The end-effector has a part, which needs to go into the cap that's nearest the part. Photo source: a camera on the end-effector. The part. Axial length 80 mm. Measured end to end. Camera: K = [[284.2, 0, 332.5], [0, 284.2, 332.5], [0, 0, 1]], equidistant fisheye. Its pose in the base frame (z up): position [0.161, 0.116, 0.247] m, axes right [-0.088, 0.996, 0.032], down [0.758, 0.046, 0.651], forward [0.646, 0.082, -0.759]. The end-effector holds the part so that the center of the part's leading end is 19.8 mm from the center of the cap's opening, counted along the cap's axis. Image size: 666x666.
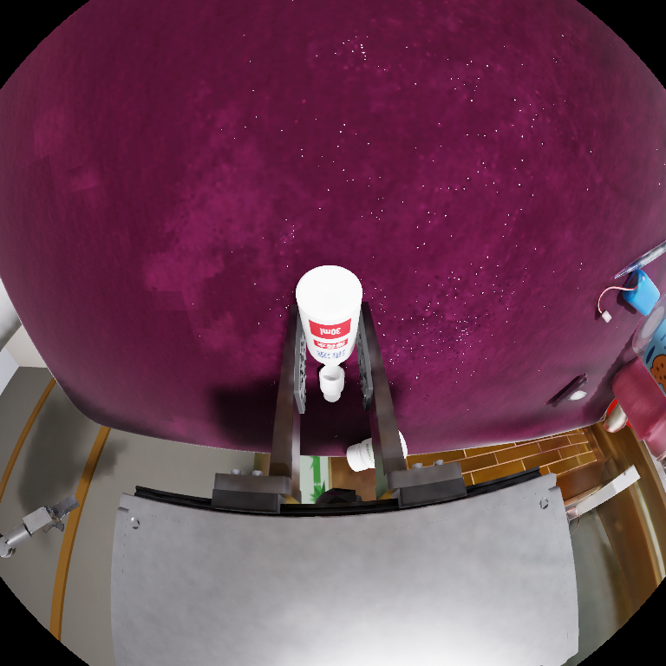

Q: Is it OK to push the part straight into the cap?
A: No. Swing the part's back end 24° further from the camera, pivoting on its leading end. Move the part 3.4 mm further from the camera. Then push it straight in.

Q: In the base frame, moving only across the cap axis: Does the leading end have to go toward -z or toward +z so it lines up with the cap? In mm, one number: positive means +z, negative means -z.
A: -3.4

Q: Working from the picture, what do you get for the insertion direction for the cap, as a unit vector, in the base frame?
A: [1.00, 0.09, 0.00]

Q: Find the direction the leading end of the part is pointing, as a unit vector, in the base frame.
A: [0.91, 0.10, -0.40]
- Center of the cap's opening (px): (331, 372)
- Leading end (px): (331, 357)
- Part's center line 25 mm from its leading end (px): (331, 341)
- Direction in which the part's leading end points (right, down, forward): [0.01, 0.44, 0.90]
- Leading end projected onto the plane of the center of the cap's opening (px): (331, 376)
